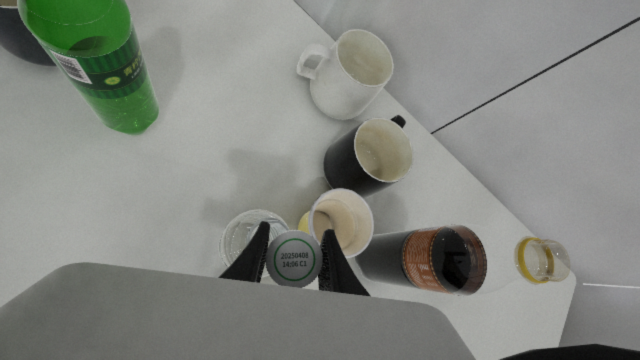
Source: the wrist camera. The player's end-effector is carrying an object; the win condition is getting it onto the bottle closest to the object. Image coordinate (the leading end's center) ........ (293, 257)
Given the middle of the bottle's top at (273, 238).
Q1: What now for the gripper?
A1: Tilt the object's rear end 12 degrees to the right and 5 degrees toward the top of the picture, pivoting on its leading end. Shift the object 6.0 mm to the left and 11.9 mm toward the top of the picture. Then slide it straight on.
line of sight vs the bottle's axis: 12 degrees
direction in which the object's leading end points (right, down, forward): [-0.13, 0.17, 0.98]
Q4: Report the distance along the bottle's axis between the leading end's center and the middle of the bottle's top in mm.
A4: Can't tell exactly when looking along the axis: roughly 18 to 40 mm. A look from the side would help.
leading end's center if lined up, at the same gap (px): (283, 236)
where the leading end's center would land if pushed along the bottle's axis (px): (281, 257)
